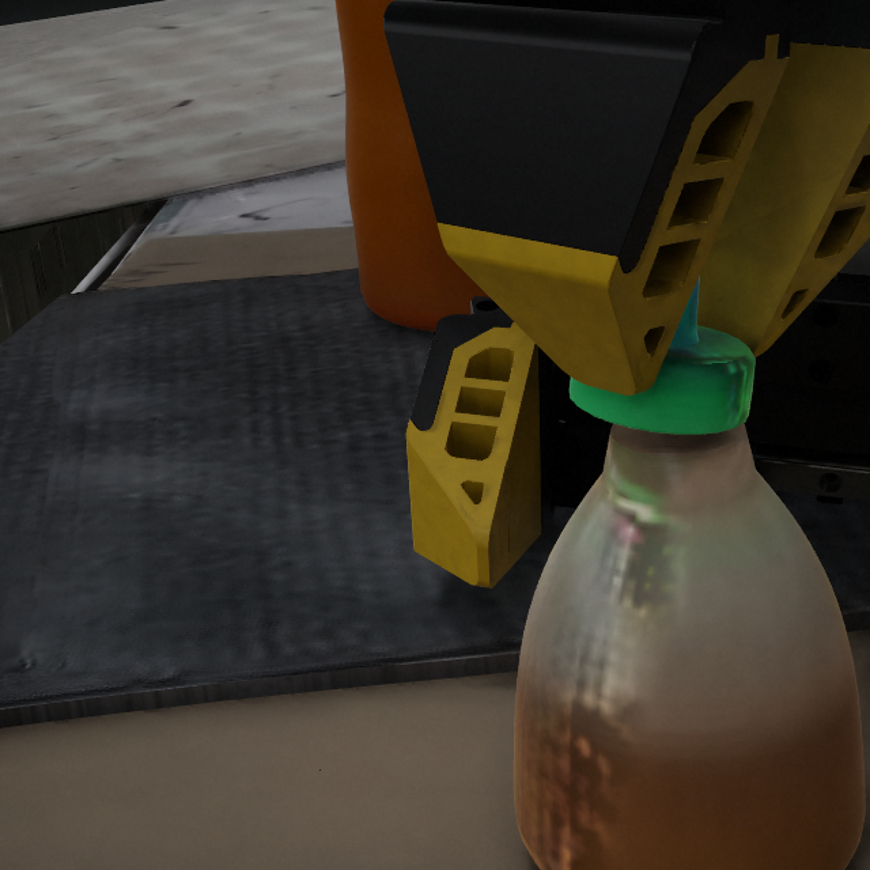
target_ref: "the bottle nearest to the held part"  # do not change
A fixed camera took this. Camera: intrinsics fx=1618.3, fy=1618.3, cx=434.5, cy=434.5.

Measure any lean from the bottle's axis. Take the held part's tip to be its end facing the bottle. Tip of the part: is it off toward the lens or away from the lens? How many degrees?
Toward the lens, 5°

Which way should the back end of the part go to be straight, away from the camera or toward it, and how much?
Toward the camera, 5 degrees.

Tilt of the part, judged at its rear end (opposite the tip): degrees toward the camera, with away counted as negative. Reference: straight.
-5°

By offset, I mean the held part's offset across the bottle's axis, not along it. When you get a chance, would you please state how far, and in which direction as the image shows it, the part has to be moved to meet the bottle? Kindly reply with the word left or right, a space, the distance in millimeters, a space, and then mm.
right 3.4 mm

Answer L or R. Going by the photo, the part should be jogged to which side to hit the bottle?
R

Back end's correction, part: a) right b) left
b

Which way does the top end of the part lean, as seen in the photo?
Right

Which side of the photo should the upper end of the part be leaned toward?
The left.

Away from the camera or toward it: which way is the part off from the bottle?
toward
